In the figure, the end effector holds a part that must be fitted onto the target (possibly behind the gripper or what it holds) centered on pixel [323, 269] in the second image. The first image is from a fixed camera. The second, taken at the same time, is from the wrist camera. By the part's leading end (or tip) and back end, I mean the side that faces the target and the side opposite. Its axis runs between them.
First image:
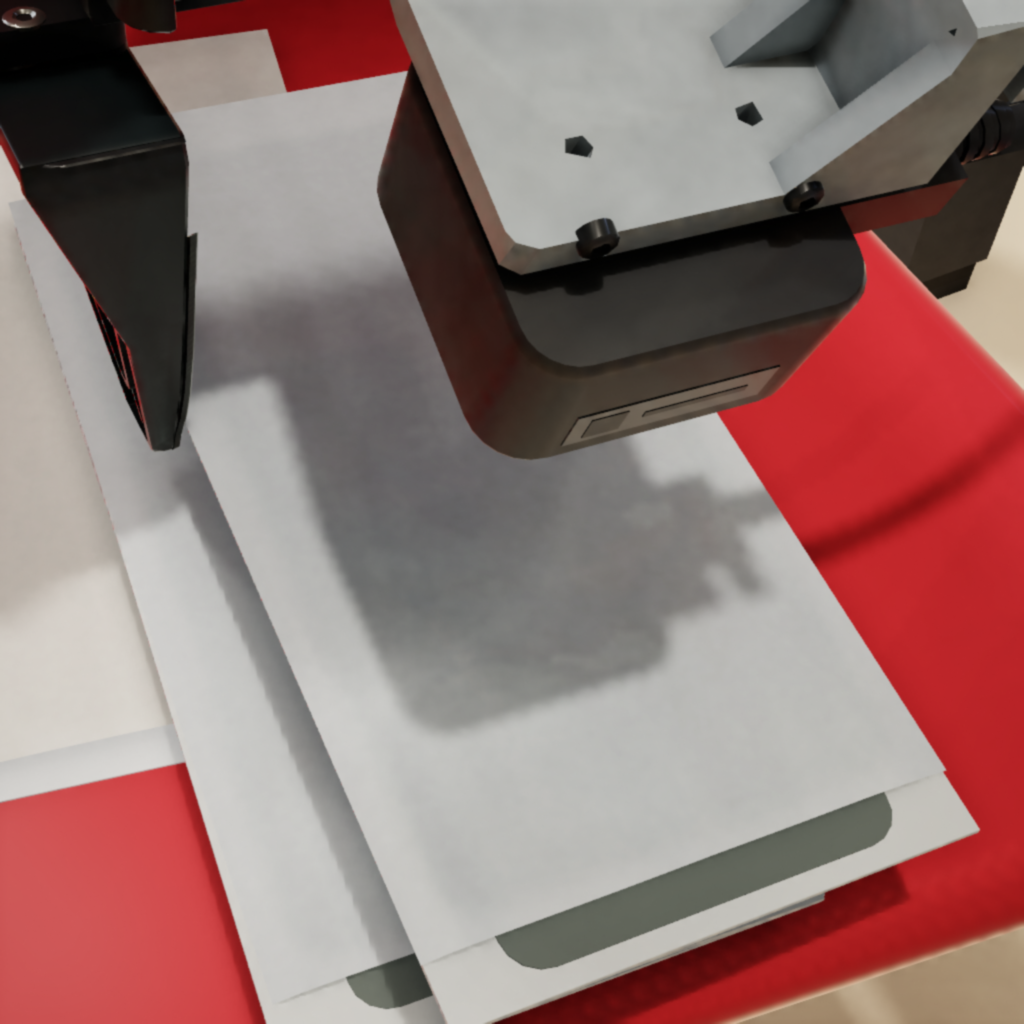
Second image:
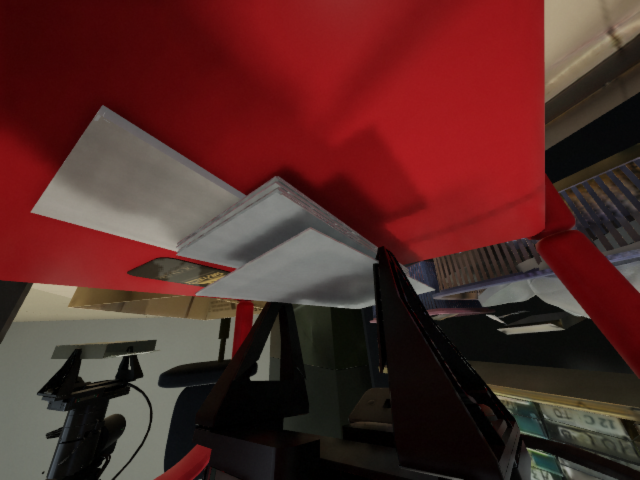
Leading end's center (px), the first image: [471, 448]
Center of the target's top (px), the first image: [368, 489]
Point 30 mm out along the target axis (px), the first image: [367, 375]
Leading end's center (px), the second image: [348, 290]
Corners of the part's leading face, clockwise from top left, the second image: [194, 292], [310, 226], [435, 289], [359, 308]
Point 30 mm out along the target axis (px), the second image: [326, 310]
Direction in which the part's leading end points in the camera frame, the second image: [-0.13, -0.88, 0.46]
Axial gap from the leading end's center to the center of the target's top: 17.4 mm
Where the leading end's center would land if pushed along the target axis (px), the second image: [346, 267]
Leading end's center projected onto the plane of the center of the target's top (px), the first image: [466, 511]
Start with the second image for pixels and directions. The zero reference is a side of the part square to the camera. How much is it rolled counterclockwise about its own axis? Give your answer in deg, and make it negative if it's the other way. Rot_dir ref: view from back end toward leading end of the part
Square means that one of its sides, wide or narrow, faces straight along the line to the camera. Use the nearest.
+30
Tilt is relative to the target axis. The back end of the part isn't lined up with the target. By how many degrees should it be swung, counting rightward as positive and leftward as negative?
-4°
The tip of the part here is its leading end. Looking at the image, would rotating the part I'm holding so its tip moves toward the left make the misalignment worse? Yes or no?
Yes
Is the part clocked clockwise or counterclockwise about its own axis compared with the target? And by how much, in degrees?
Counterclockwise, 3 degrees
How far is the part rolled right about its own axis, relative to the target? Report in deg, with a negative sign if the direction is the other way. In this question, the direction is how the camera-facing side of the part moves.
-3
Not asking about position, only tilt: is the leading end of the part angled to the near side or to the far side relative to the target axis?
Far side
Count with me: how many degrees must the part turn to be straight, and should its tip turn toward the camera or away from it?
2 degrees, toward the camera.
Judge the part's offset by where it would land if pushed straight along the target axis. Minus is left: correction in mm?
-17.1 mm
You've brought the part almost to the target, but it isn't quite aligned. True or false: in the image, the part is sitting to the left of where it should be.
False
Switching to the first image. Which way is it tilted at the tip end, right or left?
left
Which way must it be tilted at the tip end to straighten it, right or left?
right
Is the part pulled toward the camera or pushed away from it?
pulled
